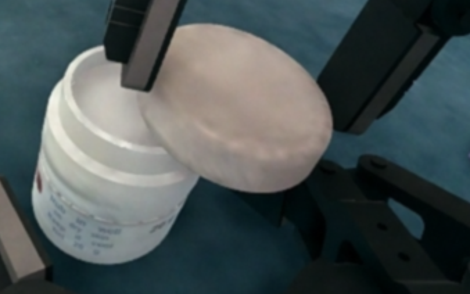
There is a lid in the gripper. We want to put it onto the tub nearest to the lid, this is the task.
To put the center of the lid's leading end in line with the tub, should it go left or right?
left
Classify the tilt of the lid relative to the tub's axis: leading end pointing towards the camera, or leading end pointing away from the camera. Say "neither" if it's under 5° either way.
neither
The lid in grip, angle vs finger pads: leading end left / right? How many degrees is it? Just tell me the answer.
right, 1°
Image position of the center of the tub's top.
[144, 91]
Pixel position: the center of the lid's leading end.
[229, 110]
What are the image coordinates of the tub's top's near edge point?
[113, 143]
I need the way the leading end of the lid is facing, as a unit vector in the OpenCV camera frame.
[-0.34, 0.79, 0.51]
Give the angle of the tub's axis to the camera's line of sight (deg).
50°
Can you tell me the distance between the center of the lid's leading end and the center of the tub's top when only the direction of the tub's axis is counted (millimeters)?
1.8 mm
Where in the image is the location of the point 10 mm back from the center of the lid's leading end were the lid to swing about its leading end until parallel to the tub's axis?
[242, 84]
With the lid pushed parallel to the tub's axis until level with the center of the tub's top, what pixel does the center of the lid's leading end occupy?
[226, 114]
